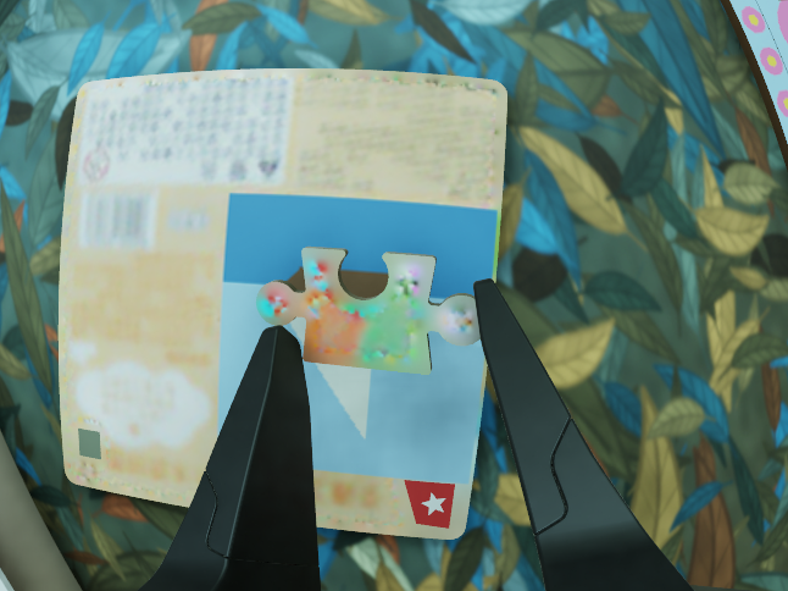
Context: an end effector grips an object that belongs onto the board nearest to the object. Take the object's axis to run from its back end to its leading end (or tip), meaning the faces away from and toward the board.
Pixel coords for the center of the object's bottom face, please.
[369, 309]

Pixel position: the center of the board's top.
[251, 297]

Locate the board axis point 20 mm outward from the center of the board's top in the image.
[230, 301]

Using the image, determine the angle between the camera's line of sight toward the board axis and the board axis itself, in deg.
17.0

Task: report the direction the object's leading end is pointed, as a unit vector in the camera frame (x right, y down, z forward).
[0.21, -0.31, 0.93]

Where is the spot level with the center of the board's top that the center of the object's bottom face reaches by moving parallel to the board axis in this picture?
[379, 300]

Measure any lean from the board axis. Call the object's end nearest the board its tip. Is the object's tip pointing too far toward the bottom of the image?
No

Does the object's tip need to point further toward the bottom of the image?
Yes

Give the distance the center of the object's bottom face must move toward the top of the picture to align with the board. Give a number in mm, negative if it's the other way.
1.0

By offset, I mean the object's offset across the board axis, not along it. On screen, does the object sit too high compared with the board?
No
